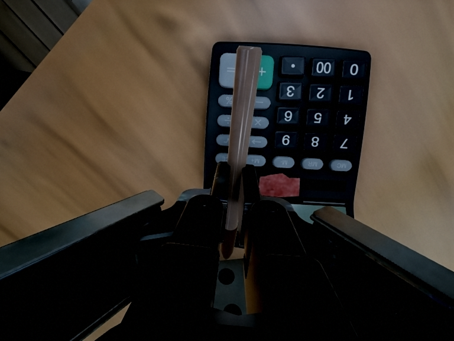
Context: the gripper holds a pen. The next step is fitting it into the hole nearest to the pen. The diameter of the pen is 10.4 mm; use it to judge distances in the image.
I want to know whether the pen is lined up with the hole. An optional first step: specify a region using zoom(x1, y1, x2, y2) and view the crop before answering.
zoom(180, 200, 280, 300)
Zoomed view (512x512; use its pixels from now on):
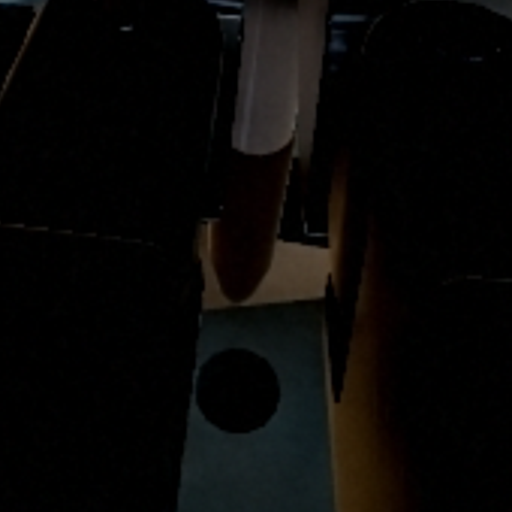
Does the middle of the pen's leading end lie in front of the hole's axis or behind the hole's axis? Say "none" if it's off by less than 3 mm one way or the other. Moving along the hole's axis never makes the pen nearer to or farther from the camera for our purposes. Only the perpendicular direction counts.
none
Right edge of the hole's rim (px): (280, 395)
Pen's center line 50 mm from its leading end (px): (266, 25)
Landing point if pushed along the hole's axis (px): (225, 387)
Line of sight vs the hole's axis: 30 degrees
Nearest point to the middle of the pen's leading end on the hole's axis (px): (248, 300)
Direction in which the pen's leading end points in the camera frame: [-0.07, 0.85, 0.52]
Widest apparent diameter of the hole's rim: 86 px
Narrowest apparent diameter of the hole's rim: 82 px
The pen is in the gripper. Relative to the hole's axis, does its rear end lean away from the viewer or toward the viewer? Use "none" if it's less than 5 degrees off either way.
none
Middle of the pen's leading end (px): (235, 298)
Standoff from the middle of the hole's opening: 21.7 mm
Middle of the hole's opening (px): (237, 389)
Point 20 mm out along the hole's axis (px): (247, 307)
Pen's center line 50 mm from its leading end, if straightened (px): (268, 25)
